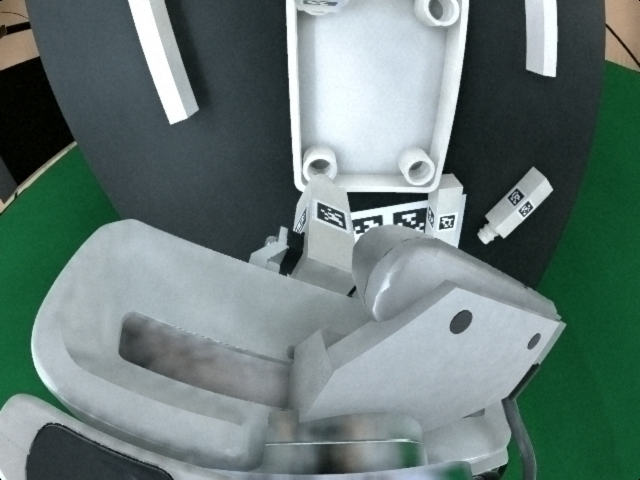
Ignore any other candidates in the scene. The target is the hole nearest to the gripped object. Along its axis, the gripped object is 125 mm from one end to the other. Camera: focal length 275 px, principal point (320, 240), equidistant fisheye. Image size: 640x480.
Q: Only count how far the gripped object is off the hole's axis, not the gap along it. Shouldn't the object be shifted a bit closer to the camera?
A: Yes
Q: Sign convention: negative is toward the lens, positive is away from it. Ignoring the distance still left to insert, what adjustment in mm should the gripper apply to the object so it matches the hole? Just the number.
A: -2.9
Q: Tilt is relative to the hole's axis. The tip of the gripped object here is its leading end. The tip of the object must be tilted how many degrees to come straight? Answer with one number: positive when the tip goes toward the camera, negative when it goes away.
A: +5°
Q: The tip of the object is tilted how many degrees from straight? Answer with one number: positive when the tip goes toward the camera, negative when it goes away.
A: -5°
